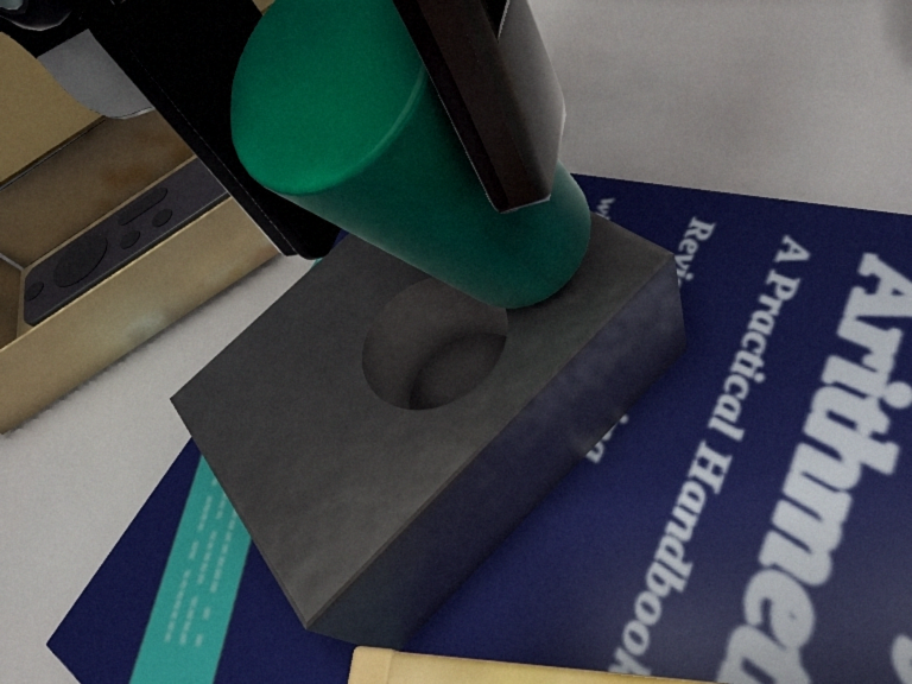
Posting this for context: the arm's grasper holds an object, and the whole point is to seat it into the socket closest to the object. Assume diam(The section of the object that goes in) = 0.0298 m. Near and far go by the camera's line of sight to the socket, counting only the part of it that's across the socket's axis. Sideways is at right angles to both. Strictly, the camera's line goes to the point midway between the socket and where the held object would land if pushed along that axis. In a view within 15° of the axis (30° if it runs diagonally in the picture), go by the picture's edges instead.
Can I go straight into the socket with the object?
No. Tilt the object's top 15° right and 15° away from the camera, pivoting on its bottom. Move the object 25.0 mm left and 6.0 mm towards the camera. Then slide it straight in.
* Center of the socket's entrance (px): (432, 338)
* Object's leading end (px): (517, 235)
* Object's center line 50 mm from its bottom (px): (371, 110)
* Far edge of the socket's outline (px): (408, 287)
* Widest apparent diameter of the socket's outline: 157 px
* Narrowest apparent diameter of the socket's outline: 120 px
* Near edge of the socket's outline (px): (460, 397)
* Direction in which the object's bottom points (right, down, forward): [0.46, 0.17, 0.87]
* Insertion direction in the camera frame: [0.36, 0.51, 0.78]
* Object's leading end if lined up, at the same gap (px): (418, 319)
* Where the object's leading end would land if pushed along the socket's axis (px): (527, 257)
